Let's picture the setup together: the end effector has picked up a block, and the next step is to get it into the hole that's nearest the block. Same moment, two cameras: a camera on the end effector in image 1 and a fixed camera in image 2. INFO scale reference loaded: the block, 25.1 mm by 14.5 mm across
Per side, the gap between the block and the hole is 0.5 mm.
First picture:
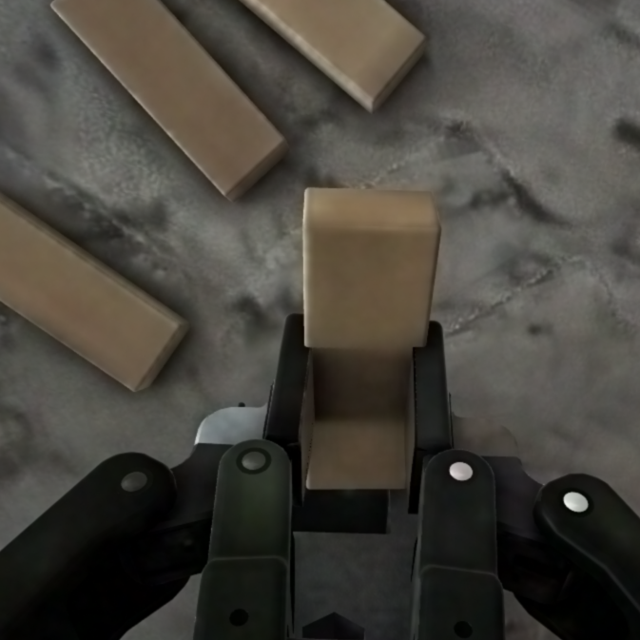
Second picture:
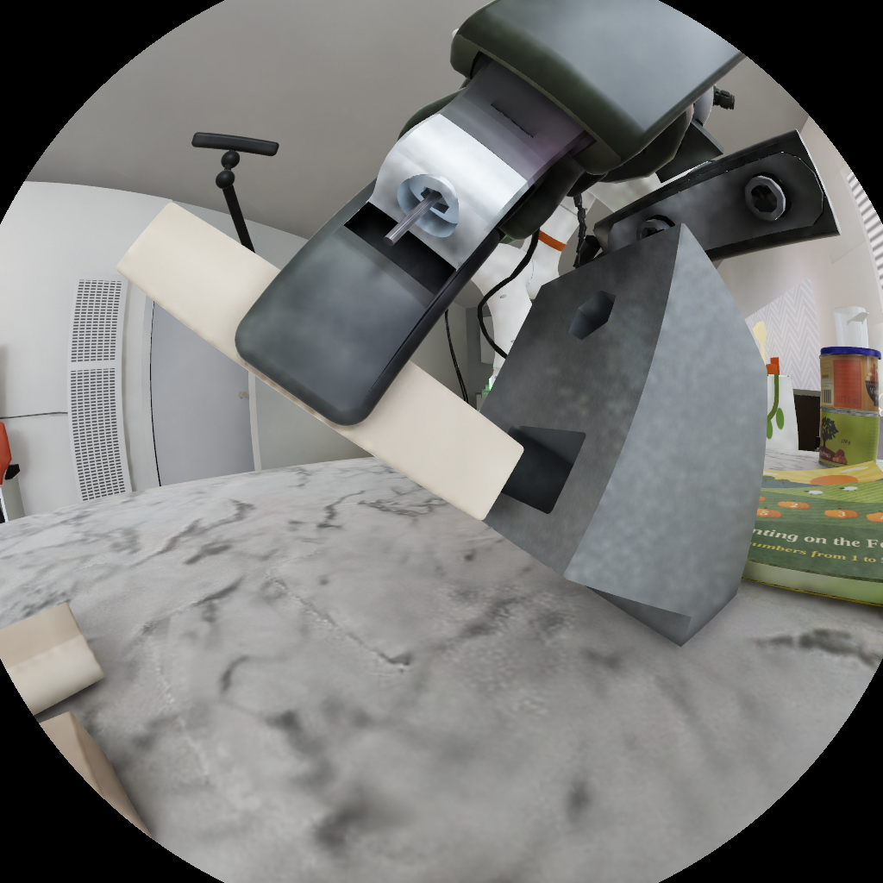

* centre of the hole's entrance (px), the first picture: [339, 508]
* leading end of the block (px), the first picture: [356, 467]
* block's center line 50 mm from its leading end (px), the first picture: [365, 313]
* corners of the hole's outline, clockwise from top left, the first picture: [290, 485], [389, 488], [391, 534], [284, 531]
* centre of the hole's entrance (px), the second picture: [527, 462]
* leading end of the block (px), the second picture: [473, 474]
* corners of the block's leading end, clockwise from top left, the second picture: [466, 440], [527, 448], [484, 523], [434, 493]
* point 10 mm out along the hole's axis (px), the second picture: [489, 439]
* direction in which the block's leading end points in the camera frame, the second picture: [0.78, 0.54, 0.32]
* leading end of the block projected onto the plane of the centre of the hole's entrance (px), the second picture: [502, 489]
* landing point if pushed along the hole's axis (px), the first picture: [355, 488]
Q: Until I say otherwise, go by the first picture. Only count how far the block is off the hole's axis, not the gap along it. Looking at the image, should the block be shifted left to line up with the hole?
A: Yes
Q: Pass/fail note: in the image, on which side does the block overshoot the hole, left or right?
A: Right
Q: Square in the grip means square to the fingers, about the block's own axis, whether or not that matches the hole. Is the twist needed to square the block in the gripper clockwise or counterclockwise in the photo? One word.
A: clockwise
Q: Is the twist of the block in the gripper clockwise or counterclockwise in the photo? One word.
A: counterclockwise
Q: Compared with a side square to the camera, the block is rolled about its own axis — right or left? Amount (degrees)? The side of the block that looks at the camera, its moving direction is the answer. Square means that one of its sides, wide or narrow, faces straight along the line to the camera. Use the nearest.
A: right, 4 deg
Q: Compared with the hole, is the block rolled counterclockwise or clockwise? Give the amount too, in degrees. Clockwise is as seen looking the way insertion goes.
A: counterclockwise, 3 deg
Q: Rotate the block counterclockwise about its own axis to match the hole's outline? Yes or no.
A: no
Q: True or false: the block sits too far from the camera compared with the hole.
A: True
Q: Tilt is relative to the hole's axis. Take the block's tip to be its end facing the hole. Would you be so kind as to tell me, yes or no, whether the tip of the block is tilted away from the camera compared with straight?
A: Yes
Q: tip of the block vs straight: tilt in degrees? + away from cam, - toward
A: +6°
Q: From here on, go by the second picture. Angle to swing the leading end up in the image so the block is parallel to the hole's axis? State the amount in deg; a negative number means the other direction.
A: 6
